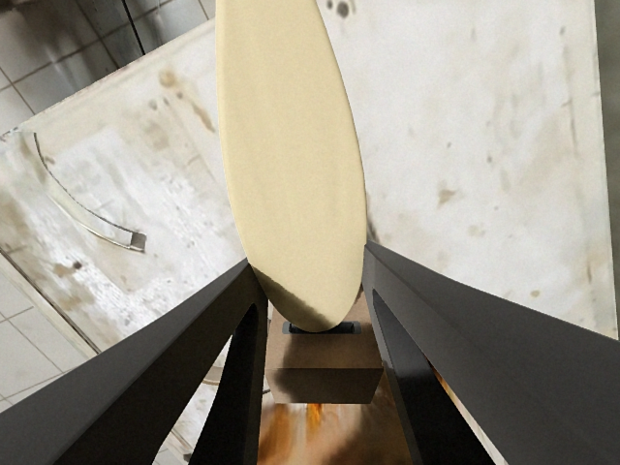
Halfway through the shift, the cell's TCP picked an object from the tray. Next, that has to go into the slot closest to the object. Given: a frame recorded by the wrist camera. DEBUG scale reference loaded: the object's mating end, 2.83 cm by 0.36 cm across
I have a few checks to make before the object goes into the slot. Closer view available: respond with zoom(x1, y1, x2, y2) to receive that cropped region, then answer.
zoom(90, 20, 470, 400)
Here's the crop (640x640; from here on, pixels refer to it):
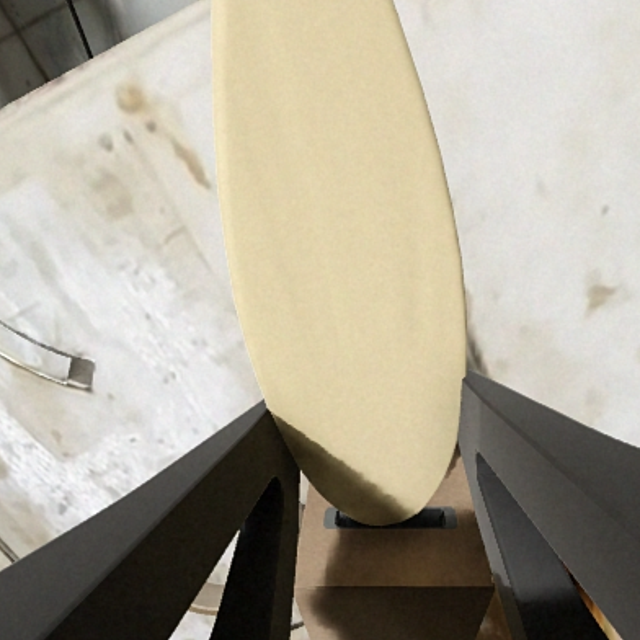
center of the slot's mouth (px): x=389, y=517
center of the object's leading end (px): x=390, y=518
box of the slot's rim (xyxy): [334, 508, 446, 527]
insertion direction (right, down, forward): [0.03, 0.80, 0.60]
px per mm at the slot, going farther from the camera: 3.5
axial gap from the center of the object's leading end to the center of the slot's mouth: 6.0 mm
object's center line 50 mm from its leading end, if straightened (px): x=391, y=363
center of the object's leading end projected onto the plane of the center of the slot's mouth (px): x=390, y=530
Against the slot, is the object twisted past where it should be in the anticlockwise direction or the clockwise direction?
anticlockwise
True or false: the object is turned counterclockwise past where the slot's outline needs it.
True
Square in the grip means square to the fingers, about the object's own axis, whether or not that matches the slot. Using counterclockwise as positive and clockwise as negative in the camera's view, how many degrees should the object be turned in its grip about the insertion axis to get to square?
-5°
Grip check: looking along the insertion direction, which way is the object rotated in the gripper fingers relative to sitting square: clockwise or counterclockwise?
Counterclockwise
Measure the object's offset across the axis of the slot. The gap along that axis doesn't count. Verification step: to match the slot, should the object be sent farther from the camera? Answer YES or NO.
YES
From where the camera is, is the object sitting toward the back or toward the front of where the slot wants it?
front
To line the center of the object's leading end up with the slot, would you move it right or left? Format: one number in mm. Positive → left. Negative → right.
0.2
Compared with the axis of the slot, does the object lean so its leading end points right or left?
right
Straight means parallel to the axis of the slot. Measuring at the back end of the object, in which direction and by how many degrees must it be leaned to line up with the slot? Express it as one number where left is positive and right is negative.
-4°
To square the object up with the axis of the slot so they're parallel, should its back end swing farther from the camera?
yes
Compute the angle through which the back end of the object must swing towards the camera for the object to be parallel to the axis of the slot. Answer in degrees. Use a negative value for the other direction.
-7
